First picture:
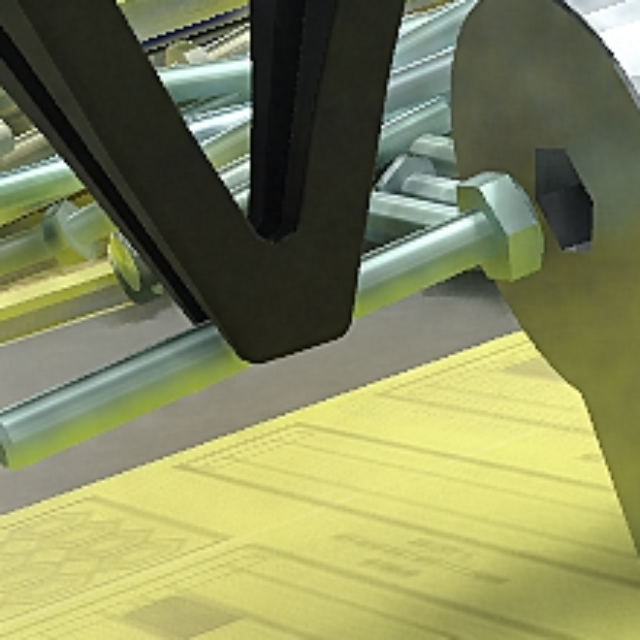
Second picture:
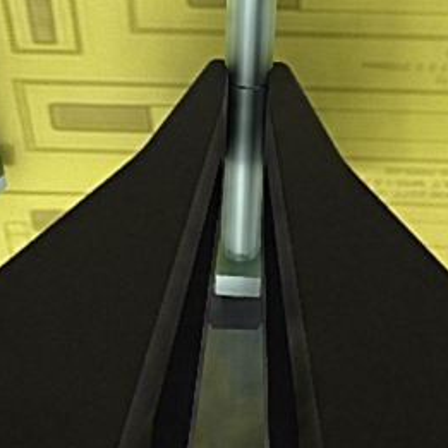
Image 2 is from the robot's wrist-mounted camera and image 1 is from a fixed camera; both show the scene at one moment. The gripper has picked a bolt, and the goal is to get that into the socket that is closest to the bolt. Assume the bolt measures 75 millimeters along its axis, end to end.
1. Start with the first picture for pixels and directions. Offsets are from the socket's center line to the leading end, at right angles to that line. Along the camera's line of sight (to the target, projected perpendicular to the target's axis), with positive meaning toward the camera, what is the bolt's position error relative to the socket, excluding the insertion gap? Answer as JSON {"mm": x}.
{"mm": -1}
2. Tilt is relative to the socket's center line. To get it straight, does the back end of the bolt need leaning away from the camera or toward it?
Toward the camera
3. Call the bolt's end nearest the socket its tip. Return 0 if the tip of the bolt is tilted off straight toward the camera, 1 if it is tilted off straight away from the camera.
0
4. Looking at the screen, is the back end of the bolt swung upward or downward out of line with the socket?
downward
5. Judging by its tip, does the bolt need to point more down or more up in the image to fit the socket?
down
